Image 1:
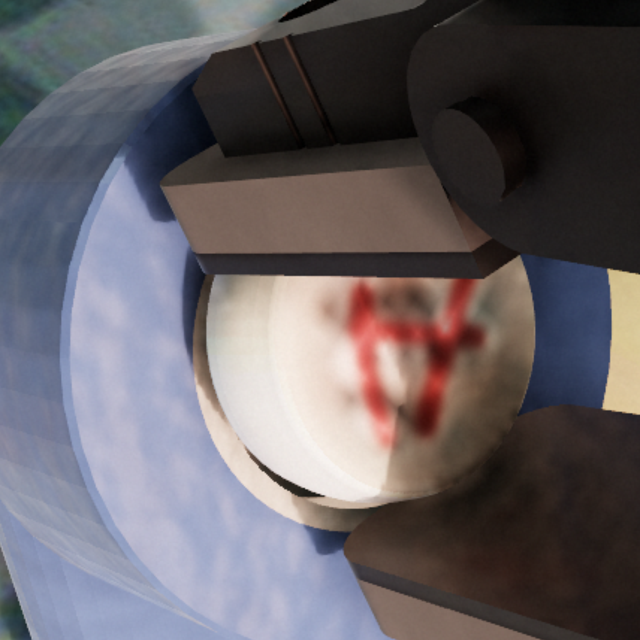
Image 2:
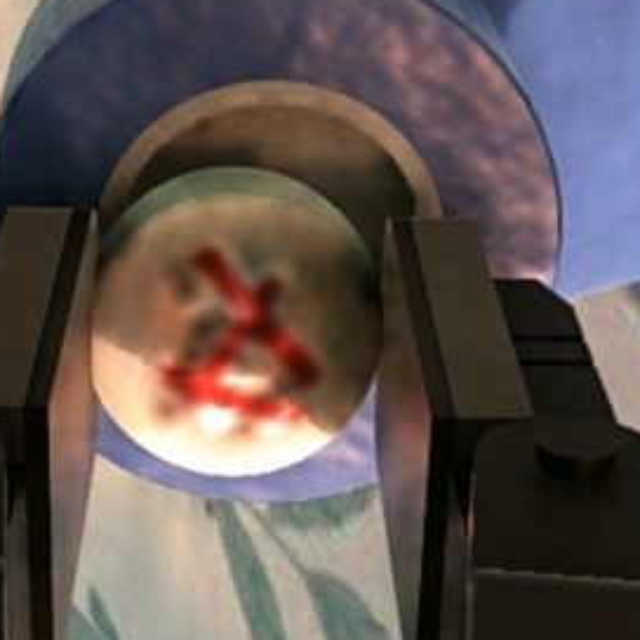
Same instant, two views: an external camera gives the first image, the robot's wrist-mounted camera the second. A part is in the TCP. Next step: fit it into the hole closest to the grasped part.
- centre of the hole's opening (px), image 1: (364, 343)
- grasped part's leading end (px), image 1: (334, 333)
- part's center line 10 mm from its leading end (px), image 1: (416, 333)
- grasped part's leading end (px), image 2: (232, 301)
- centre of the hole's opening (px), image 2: (270, 248)
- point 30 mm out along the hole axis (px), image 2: (285, 413)
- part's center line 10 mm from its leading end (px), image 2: (233, 340)
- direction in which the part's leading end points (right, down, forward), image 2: [-0.03, -0.31, 0.95]
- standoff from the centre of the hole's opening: 3.2 mm
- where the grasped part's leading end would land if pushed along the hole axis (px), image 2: (231, 286)
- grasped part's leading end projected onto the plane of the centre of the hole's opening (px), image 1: (313, 330)
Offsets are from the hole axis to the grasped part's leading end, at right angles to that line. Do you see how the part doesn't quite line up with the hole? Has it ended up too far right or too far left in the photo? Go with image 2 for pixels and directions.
It's ended up too far left.
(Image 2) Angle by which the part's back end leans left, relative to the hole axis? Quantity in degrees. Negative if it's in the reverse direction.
0
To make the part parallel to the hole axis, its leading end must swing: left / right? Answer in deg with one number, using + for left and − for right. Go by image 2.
0
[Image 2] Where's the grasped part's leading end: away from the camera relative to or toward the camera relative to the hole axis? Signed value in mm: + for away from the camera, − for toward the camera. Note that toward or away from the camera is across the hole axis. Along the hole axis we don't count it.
3.2
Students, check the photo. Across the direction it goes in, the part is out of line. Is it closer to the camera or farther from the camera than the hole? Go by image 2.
Farther
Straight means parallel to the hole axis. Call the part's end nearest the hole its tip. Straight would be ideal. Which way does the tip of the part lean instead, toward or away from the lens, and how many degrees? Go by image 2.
Away from the lens, 7°
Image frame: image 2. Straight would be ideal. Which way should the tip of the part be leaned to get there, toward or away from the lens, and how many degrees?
Toward the lens, 7°
